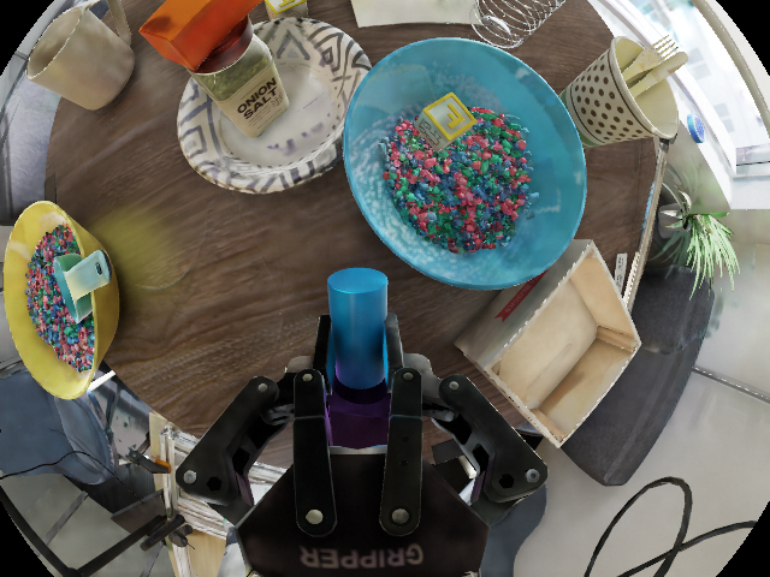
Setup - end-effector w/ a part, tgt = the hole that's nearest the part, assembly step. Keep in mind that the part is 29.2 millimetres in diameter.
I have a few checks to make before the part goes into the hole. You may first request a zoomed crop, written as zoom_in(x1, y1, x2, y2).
zoom_in(220, 220, 450, 450)
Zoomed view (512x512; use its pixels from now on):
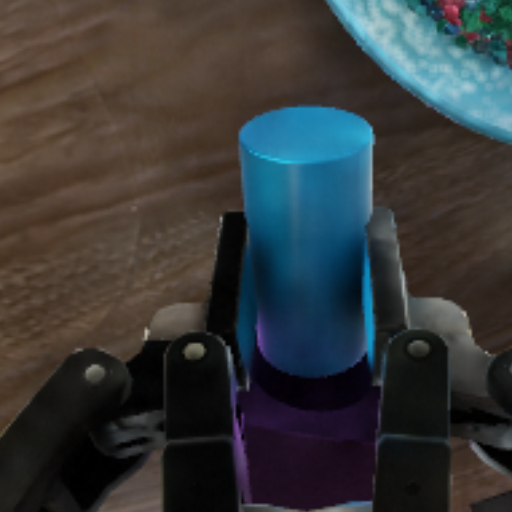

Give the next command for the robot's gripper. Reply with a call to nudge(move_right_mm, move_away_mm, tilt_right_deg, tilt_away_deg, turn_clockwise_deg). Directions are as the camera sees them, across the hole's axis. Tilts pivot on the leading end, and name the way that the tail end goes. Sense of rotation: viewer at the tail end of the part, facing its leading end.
nudge(0.8, -6.6, 9, 5, 0)

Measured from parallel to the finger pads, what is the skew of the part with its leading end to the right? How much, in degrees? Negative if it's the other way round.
0
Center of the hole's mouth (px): (312, 369)
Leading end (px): (314, 339)
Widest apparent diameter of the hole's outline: 123 px
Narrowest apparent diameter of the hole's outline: 78 px
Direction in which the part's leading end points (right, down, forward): [-0.01, 0.90, 0.44]
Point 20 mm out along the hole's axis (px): (322, 306)
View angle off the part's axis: 48 degrees
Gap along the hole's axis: 4.6 mm
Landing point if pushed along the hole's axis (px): (311, 353)
